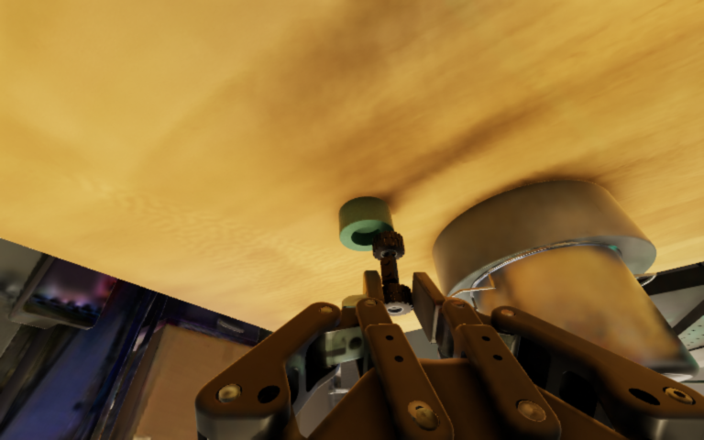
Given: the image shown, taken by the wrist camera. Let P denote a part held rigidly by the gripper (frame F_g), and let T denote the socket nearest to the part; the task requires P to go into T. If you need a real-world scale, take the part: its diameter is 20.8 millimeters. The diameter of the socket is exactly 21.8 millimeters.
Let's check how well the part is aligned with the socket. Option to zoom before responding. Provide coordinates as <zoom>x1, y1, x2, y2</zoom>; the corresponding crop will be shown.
<zoom>290, 210, 430, 350</zoom>
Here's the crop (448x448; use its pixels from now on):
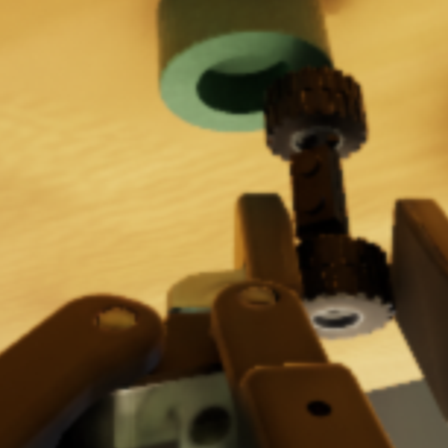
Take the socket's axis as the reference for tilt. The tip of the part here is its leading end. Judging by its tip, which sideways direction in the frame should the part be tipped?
Left
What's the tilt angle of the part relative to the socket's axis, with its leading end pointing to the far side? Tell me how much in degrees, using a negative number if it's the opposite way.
2
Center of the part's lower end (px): (312, 94)
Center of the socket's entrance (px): (247, 85)
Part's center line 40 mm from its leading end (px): (331, 273)
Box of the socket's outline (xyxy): [196, 54, 298, 114]
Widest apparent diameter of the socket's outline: 102 px
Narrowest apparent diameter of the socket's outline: 58 px
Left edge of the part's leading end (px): (262, 99)
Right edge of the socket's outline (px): (298, 78)
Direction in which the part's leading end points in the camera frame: [-0.01, -0.77, 0.64]
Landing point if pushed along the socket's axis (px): (309, 77)
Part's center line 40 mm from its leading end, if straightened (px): (342, 275)
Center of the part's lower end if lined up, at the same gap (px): (249, 103)
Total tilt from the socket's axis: 3°
